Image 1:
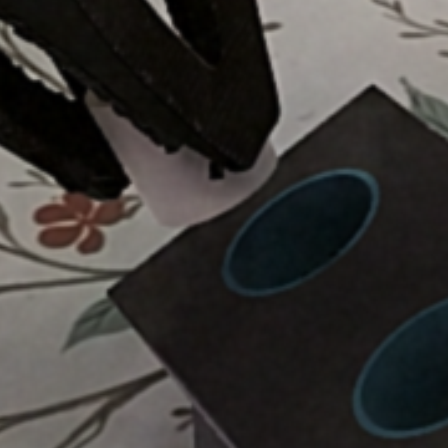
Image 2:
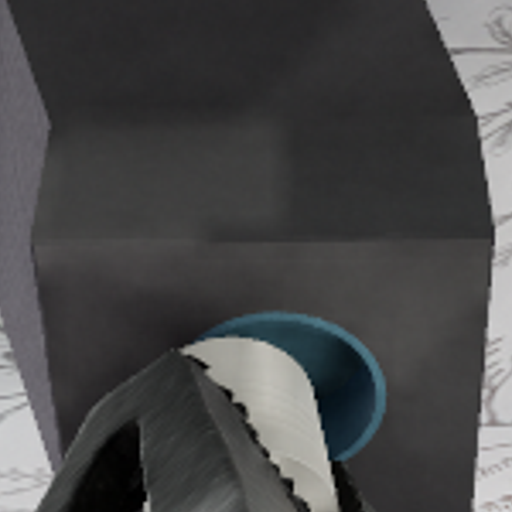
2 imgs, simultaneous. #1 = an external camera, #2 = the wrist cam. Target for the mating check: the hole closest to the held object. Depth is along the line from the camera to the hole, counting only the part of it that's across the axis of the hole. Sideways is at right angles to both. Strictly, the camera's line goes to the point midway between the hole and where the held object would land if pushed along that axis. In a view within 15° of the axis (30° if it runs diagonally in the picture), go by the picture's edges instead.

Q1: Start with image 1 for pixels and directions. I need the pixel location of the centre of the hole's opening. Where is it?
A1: (300, 231)
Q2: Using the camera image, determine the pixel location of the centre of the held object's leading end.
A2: (215, 187)
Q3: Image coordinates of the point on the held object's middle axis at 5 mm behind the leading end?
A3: (199, 158)
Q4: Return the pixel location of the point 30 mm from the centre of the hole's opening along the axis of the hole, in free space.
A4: (186, 72)
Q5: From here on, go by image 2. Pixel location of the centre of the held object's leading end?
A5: (226, 411)
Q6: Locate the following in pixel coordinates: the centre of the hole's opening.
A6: (276, 399)
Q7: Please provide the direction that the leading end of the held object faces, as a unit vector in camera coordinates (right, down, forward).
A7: [-0.09, -0.61, 0.79]
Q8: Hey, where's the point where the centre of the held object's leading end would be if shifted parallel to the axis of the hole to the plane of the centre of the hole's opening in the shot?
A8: (228, 353)
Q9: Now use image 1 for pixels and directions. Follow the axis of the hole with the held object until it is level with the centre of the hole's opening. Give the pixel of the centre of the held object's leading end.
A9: (253, 238)
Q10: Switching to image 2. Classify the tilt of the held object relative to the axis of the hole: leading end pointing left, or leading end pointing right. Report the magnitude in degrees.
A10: Left, 6.3°
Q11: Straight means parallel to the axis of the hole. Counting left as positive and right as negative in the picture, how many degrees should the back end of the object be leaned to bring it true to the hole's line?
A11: 6.3°
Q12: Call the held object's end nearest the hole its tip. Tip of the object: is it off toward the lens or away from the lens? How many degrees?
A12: Away from the lens, 5.3°
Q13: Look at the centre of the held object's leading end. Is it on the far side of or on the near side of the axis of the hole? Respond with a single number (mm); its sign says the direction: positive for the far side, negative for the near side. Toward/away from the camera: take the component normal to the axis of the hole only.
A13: -6.7
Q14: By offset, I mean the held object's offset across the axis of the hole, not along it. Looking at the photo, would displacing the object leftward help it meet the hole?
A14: No
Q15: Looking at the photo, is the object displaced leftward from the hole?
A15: Yes
